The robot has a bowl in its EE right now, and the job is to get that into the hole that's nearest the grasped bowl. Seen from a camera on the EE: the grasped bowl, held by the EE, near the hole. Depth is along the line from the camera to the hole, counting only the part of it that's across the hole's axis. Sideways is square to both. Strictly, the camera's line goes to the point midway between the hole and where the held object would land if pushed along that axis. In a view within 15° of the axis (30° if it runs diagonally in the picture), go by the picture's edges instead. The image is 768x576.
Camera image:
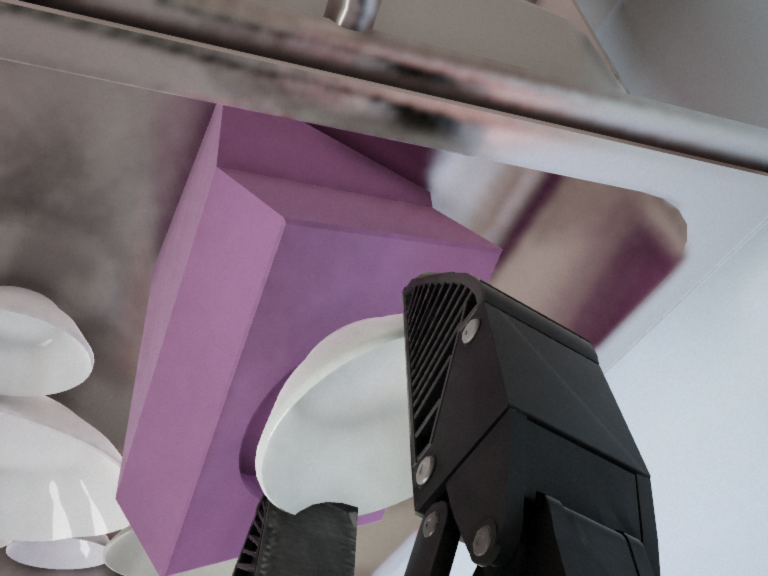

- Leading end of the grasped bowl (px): [359, 366]
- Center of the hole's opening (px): [326, 424]
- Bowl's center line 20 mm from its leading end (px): [388, 420]
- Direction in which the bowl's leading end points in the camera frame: [-0.40, -0.62, 0.67]
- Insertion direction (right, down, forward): [-0.61, -0.46, 0.64]
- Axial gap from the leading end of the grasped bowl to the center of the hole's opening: 18.9 mm
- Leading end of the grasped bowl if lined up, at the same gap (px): [361, 460]
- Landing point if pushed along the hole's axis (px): [320, 331]
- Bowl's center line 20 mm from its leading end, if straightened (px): [405, 407]
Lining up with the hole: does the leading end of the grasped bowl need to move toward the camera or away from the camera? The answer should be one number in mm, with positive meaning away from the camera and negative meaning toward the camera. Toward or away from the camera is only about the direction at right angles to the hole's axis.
33.5
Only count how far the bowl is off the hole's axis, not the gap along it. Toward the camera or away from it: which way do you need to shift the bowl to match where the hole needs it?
Away
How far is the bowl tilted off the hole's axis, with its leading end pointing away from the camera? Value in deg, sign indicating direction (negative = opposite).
1
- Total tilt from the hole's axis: 15°
